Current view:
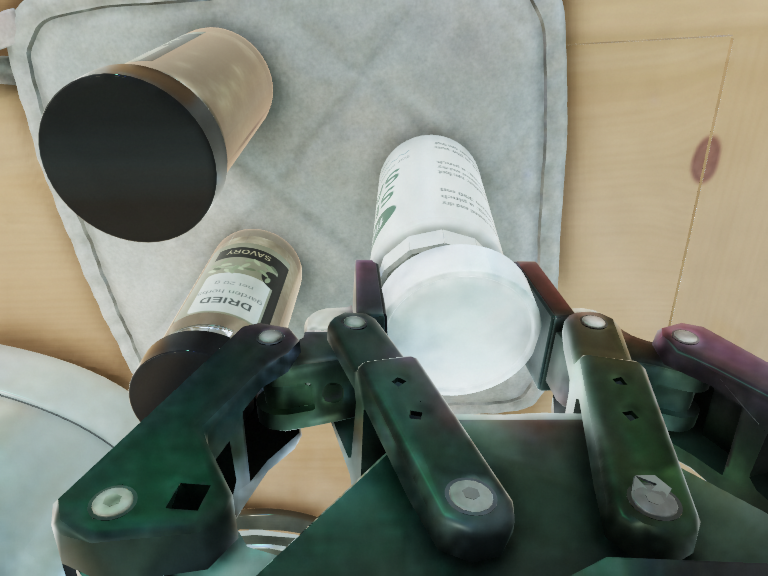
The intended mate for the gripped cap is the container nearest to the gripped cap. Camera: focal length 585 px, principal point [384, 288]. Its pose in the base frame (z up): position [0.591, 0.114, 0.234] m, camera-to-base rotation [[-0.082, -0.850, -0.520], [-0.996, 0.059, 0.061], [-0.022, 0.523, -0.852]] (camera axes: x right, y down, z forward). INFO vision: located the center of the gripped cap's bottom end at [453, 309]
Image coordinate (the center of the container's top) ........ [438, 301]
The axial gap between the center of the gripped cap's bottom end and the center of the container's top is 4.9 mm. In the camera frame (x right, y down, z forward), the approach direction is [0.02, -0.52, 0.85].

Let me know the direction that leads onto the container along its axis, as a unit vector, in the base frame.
[0.00, 0.00, -1.00]
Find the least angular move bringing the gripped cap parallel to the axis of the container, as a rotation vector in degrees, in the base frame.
[-4, 5, 0]
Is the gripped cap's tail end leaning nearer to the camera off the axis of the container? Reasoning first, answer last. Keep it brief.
If it were straight, the gripped cap would be seen about 34° from end-on
It's seen about 39° from end-on
Its tail end leans 39 - 34 = 5° further from the camera, so its leading end points nearer to the camera
Final answer: No
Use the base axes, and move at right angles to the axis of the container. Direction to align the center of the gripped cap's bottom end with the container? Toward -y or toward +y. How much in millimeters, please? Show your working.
Move to the right ≈ -3.6 mm, along [0.08, -1.00, 0.00]
Move further from the camera ≈ 0.0 mm, along [-1.00, -0.08, 0.00]
y: -3.6 × -1.0 + 0.0 × -0.08 = 3.6 mm
Final answer: 3.6 mm +y
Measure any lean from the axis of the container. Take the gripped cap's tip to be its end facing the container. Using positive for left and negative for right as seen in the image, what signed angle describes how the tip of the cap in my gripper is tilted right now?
3°
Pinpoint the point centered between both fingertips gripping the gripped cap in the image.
[441, 287]
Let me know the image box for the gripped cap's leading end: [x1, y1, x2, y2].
[375, 243, 530, 366]
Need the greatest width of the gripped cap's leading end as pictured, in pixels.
156
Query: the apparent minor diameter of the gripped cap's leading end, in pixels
121
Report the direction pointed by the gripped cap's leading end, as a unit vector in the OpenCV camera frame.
[-0.05, -0.58, 0.81]
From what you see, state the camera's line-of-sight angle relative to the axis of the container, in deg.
33
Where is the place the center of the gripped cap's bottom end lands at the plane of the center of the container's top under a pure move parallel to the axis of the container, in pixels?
[451, 299]
